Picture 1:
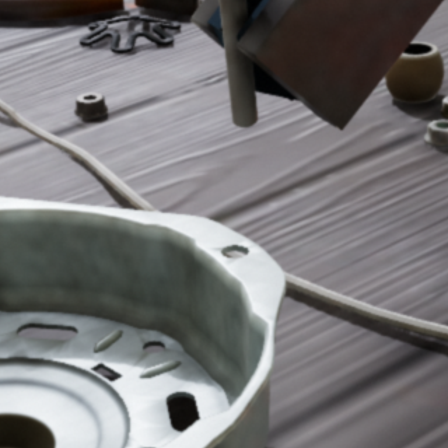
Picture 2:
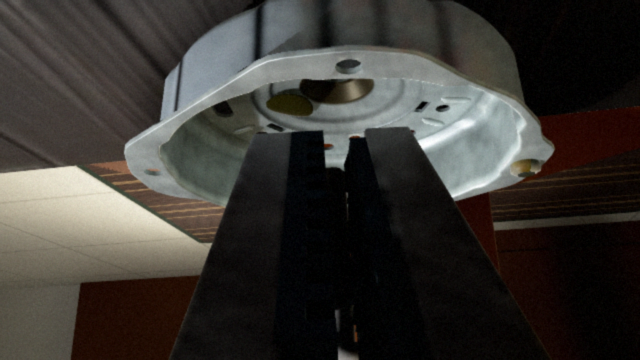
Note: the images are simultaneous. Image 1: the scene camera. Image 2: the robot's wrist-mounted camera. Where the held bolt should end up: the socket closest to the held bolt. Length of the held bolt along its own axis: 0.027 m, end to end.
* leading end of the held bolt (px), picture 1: (245, 123)
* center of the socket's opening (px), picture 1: (235, 251)
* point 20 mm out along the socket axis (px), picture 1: (231, 142)
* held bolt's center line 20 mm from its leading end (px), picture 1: (233, 9)
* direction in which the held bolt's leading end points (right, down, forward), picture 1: [0.15, 0.84, 0.53]
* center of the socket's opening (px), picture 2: (349, 66)
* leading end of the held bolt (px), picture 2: (331, 169)
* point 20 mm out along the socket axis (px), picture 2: (354, 176)
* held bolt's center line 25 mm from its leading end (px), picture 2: (340, 344)
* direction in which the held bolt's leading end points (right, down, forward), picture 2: [-0.04, -0.96, 0.27]
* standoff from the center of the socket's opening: 20.8 mm
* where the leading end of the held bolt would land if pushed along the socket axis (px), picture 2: (327, 51)
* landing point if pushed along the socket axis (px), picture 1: (248, 235)
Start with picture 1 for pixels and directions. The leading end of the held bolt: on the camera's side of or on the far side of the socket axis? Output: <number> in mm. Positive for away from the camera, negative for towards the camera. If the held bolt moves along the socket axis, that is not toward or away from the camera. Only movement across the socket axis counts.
5.6
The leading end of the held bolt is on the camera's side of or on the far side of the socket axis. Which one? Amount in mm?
far side, 5.6 mm
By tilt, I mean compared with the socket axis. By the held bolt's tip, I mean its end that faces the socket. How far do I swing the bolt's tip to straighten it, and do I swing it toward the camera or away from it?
3.8°, toward the camera
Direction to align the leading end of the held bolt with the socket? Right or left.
left
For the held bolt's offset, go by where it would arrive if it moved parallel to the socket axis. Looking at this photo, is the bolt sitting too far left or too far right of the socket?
It's sitting too far right.
